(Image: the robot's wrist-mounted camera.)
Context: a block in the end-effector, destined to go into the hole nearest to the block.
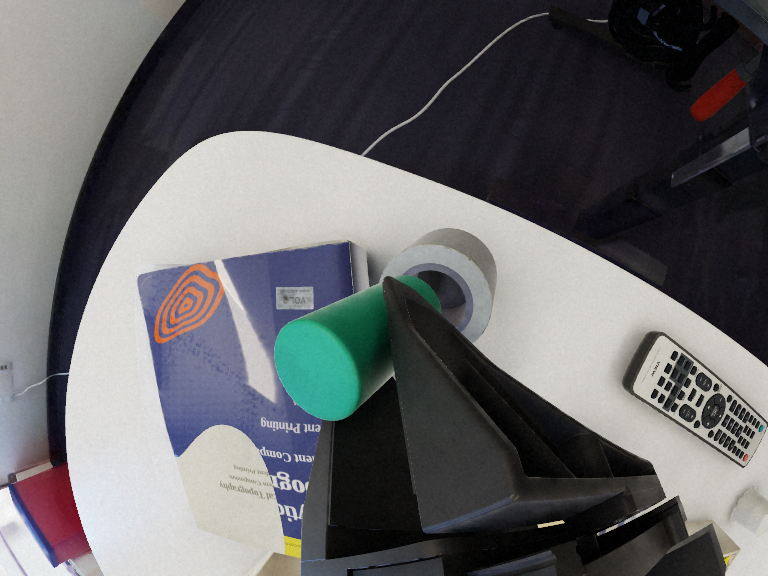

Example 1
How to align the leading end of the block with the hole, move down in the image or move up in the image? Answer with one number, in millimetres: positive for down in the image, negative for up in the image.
3.4

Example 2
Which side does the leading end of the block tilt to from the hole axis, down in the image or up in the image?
Down

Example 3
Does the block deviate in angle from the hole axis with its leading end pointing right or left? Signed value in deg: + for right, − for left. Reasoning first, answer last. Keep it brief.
Leading end at [408, 310]
50 mm back along its center line: [334, 356]
If it were straight, that would be at [354, 379]
The difference has a component of 20.4 px left
At about 3.25 px/mm, that's 20.4 / 3.25 = 6.3 mm
Its back end leans asin(6.3 / 50) = 7° that way, so its leading end points right
=> 7
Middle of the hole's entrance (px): [432, 303]
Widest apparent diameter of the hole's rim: 68 px
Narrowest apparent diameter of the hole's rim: 61 px
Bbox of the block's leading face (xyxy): [377, 274, 442, 343]
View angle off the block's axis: 29°
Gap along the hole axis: 17.8 mm
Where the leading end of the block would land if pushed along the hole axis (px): [420, 294]
